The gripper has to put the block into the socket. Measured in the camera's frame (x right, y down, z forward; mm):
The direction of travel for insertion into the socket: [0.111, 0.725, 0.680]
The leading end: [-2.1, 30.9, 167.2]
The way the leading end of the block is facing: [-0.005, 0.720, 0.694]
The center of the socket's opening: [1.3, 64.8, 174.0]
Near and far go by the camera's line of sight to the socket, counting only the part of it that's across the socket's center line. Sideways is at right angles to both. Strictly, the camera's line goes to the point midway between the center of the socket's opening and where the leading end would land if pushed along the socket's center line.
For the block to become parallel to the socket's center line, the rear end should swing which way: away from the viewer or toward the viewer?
Away
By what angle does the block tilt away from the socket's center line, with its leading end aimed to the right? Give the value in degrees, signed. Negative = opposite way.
-6
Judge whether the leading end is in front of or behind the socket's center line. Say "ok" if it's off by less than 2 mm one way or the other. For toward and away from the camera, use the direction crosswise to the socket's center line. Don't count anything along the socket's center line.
Behind
